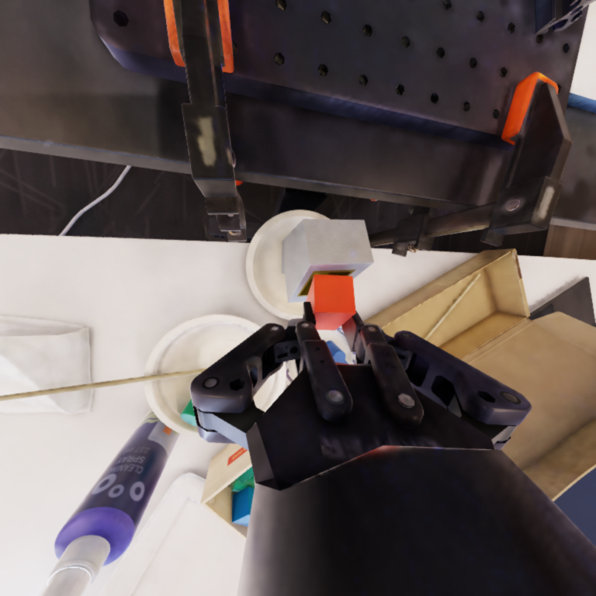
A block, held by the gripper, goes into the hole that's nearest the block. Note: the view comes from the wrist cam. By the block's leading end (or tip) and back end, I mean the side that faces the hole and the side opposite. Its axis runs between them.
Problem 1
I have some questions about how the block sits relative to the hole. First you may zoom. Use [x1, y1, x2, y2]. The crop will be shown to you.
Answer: [280, 250, 380, 350]
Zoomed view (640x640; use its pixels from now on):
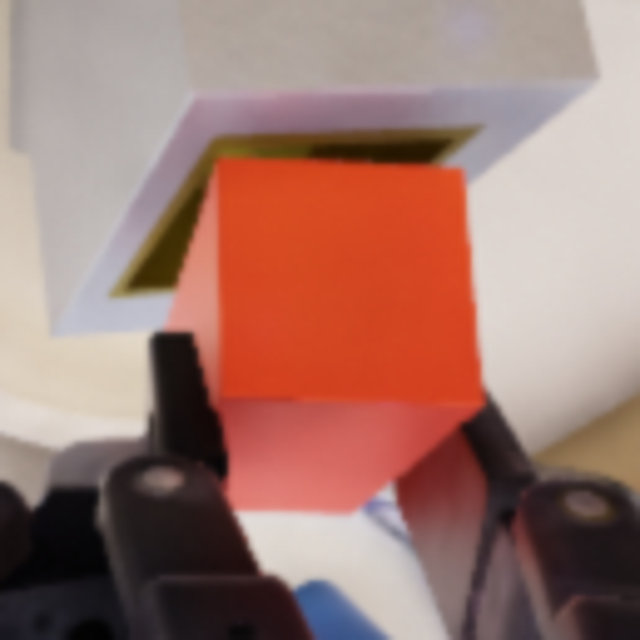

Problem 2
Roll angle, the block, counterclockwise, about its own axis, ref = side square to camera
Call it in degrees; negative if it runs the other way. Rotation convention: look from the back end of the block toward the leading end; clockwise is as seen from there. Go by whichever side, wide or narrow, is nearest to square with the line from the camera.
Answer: -12.1

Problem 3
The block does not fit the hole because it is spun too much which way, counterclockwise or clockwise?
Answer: counterclockwise

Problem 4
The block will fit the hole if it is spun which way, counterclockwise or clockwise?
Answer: clockwise

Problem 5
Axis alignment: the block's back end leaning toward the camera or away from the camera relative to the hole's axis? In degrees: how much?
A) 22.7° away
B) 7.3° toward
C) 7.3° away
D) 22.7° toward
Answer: B

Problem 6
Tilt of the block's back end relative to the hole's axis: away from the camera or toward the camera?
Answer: toward

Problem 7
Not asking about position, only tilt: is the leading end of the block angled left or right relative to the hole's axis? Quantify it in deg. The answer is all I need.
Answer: 6.5° right

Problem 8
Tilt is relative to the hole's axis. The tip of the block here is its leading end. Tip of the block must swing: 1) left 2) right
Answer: 1

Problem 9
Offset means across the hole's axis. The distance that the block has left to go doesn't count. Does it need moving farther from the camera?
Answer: Yes.

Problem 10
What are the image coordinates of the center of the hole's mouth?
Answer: [266, 225]

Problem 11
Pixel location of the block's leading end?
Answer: [291, 258]

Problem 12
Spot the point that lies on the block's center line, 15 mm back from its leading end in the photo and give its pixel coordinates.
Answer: [295, 363]

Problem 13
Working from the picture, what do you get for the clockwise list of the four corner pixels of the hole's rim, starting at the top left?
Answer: [221, 148], [457, 139], [298, 279], [122, 291]

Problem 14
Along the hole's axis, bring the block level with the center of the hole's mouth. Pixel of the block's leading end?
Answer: [282, 204]
